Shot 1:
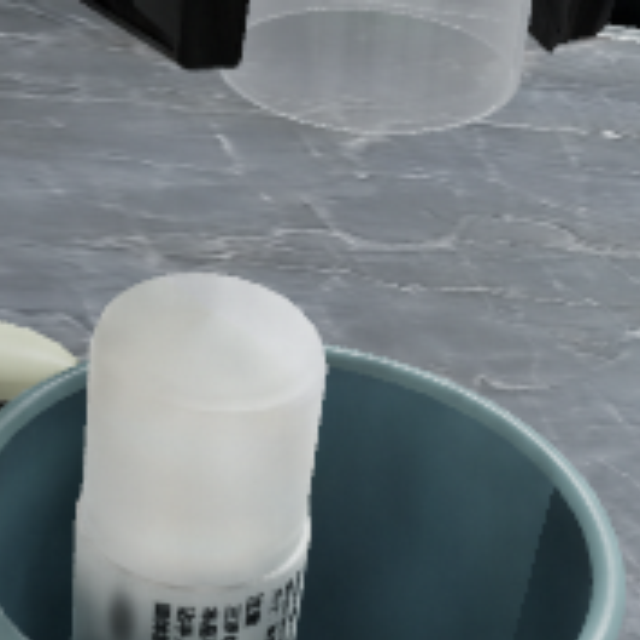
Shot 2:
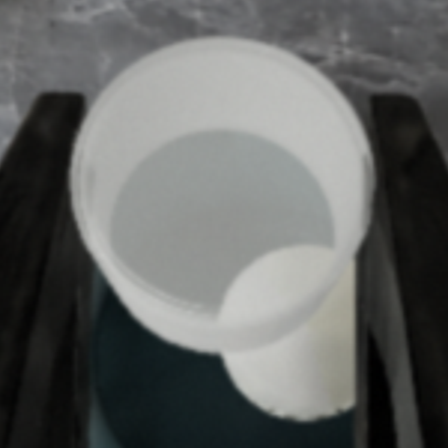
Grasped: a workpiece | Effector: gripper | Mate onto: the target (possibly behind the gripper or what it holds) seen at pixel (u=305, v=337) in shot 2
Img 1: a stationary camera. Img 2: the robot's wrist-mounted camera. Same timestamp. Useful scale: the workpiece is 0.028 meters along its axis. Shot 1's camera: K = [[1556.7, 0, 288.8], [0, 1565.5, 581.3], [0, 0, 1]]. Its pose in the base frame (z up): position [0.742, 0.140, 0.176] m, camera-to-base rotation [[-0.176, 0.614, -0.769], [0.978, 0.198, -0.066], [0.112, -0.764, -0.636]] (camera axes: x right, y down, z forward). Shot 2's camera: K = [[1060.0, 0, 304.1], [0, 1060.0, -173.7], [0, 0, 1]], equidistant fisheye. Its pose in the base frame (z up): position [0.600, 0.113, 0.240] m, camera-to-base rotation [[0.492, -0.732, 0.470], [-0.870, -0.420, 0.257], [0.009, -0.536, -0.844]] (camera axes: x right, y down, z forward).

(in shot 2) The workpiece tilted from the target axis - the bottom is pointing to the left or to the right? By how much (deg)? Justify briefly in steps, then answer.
Bottom at (222, 236)
20 mm back along its center line: (222, 194)
If it were straight, that would be at (207, 196)
The difference has a component of 14.7 px to the right
At about 11.31 px/mm, that's 14.7 / 11.31 = 1.3 mm
Its rear end leans asin(1.3 / 20) = 4° that way, so its bottom points to the left
Final answer: Left, 4°
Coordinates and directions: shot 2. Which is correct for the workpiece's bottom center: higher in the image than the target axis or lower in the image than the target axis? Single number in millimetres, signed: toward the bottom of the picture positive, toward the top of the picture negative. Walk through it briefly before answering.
Bottom at (222, 236), target at (305, 337)
Gap along the axis ≈ 27.0 mm
Pushed straight on, it lands at (235, 272)
Its miss has a component of 64.7 px toward the top of the picture
Scale that way ≈ 7.48 px/mm
Offset = 64.7 / 7.48 = 8.6 mm
Final answer: -8.6
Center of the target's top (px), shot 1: (209, 304)
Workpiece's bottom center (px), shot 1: (367, 66)
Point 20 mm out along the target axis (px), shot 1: (227, 105)
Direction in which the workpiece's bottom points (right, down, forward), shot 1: [-0.05, 0.75, 0.66]
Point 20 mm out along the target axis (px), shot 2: (306, 322)
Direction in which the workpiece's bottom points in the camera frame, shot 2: [-0.07, 0.54, 0.84]
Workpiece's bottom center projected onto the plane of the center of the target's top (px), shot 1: (327, 343)
